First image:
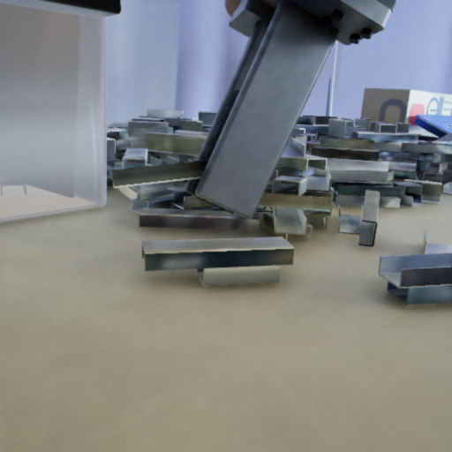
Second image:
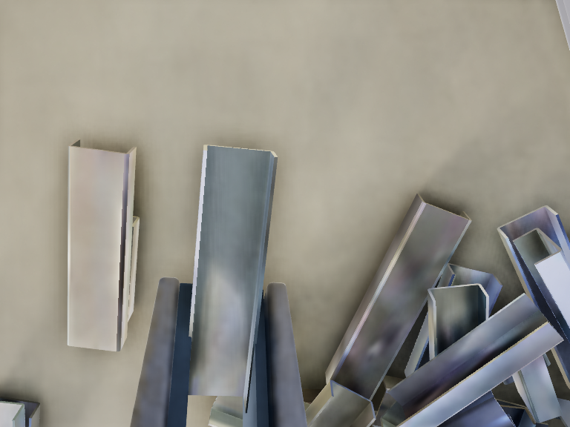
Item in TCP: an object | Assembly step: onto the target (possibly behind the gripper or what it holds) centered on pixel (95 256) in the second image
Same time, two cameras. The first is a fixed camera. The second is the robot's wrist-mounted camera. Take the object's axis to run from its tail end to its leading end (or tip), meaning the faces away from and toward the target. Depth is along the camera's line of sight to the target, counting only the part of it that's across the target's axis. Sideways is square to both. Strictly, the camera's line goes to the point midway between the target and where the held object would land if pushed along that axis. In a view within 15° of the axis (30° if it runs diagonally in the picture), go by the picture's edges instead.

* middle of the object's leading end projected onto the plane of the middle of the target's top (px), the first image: (181, 221)
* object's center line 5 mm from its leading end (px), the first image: (181, 166)
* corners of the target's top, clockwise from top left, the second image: (65, 144), (129, 153), (121, 352), (65, 346)
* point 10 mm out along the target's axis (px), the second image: (79, 277)
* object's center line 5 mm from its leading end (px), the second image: (227, 288)
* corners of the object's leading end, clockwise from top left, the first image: (113, 186), (242, 171), (252, 172), (114, 188)
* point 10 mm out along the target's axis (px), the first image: (218, 213)
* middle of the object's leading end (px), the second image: (226, 278)

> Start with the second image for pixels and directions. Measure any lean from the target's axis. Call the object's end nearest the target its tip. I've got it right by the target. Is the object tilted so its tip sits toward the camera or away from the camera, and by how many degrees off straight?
Tip away from the camera, 8.3°
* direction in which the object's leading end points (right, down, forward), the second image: [-0.14, -0.27, 0.95]
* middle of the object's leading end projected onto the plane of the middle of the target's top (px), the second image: (233, 243)
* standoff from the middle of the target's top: 16.2 mm

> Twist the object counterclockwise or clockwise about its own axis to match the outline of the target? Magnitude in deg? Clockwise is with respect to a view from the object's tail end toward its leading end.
1.0° clockwise

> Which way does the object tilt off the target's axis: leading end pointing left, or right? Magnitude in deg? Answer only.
4.7° left
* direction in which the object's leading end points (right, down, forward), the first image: [0.10, 0.98, 0.16]
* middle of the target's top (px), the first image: (217, 243)

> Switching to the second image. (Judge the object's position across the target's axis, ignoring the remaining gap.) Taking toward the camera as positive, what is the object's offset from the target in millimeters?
16.7 mm
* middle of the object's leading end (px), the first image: (182, 179)

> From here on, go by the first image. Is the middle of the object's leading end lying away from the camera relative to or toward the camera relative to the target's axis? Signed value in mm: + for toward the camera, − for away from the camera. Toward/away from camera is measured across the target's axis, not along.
-27.9
